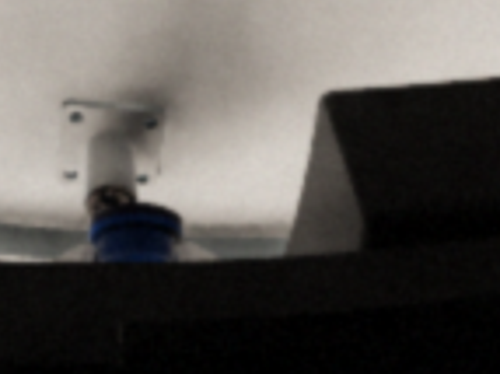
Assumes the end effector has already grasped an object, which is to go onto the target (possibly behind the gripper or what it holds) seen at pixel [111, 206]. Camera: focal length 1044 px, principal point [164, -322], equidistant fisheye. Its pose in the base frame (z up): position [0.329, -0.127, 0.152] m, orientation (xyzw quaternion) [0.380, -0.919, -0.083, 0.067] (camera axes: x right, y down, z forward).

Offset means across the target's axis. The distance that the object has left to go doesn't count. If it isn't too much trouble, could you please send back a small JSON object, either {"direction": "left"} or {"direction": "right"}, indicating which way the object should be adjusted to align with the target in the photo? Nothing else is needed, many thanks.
{"direction": "left"}
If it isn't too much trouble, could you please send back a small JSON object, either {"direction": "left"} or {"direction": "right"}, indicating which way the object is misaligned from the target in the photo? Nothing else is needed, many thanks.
{"direction": "right"}
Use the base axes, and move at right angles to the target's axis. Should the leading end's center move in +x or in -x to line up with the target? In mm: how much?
+x, 3 mm
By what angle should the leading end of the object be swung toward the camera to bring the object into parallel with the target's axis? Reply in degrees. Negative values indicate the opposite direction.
-23
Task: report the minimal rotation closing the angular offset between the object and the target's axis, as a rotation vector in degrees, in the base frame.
[17, 15, 0]
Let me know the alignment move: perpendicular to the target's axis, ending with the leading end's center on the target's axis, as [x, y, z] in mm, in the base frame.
[2.7, 2.5, 0.0]
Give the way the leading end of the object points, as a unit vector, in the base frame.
[0.26, -0.30, -0.92]
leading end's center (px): [136, 220]
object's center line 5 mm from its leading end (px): [136, 249]
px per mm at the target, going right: 6.4
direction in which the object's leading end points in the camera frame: [-0.03, -0.57, 0.82]
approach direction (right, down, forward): [-0.06, -0.20, 0.98]
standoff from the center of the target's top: 4 mm
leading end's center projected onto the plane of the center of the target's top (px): [135, 206]
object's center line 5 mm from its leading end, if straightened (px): [137, 241]
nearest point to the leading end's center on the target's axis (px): [111, 220]
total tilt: 23°
